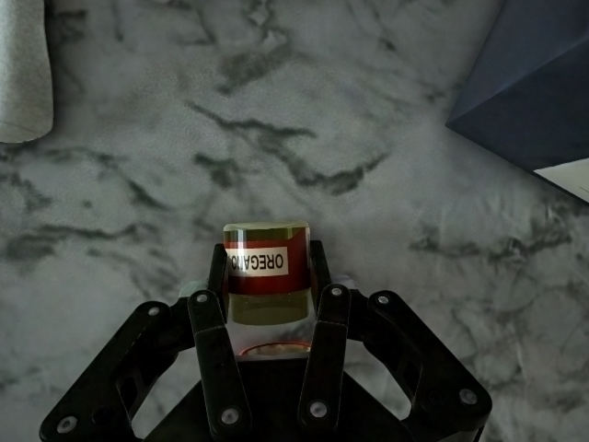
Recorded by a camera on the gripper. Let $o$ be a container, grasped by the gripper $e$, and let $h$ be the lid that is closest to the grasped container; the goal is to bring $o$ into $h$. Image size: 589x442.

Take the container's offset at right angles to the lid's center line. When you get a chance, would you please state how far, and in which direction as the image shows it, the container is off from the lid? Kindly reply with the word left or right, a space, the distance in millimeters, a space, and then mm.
left 4.3 mm
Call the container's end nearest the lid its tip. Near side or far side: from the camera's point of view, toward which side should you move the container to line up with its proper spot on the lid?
Far side
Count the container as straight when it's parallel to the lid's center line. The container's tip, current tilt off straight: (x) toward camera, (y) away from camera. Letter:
y
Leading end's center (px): (270, 315)
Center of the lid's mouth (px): (280, 352)
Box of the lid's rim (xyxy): [241, 342, 318, 366]
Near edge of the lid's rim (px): (281, 365)
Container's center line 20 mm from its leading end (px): (268, 277)
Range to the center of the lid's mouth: 21.6 cm
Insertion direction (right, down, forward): [0.04, 1.00, -0.04]
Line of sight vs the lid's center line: 73 deg
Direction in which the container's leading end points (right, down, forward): [0.05, 1.00, -0.01]
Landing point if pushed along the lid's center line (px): (272, 355)
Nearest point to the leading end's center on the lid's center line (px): (278, 313)
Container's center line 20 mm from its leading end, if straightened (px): (269, 276)
